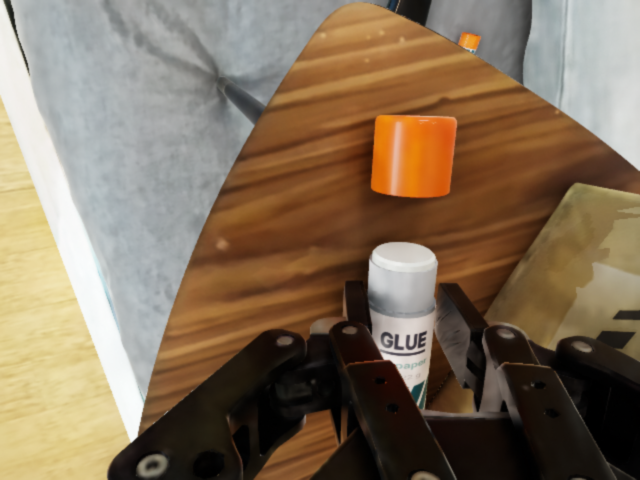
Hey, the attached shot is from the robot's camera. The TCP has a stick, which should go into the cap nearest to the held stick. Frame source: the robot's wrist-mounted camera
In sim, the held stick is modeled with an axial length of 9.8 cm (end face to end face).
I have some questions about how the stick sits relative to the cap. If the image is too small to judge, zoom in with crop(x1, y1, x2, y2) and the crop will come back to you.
crop(230, 110, 520, 400)
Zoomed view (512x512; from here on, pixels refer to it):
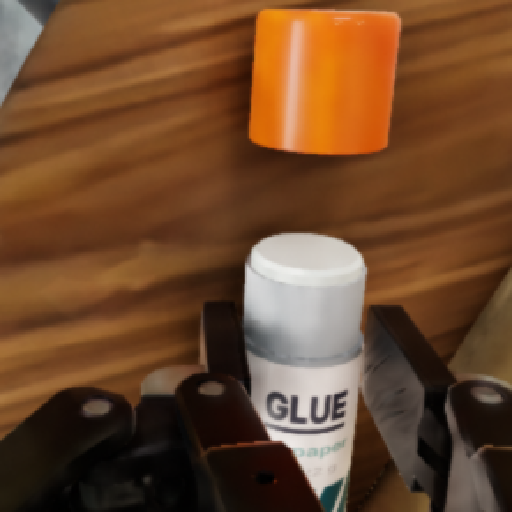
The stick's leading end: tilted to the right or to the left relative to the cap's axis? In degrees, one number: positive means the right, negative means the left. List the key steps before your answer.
Leading end at (307, 249)
30 mm back along its center line: (297, 377)
If it were straight, that would be at (296, 381)
The difference has a component of 0.7 px to the right
At about 4.7 px/mm, that's 0.7 / 4.7 = 0.1 mm
Its back end leans asin(0.1 / 30) = 0° that way
Final answer: 0
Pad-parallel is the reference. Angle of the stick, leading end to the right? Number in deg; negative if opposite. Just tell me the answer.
-1
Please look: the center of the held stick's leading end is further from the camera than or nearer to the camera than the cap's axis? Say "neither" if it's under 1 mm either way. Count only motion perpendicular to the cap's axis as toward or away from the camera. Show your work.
Leading end at (307, 249), cap at (317, 141)
Gap along the axis ≈ 21.8 mm
Pushed straight in, it lands at (315, 144)
Its miss has a component of 3.0 px nearer to the camera
Scale that way ≈ 0.87 px/mm
Offset = 3.0 / 0.87 = 3.4 mm
Final answer: Nearer
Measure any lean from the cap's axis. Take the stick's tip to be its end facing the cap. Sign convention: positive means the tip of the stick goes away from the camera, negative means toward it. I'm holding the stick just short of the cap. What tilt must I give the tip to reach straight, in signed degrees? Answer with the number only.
3
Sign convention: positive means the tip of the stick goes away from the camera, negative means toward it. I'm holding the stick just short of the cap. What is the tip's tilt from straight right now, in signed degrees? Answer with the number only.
-3
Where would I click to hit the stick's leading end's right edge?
(364, 254)
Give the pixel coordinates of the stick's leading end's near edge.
(305, 270)
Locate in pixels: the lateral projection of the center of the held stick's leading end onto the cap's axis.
(308, 244)
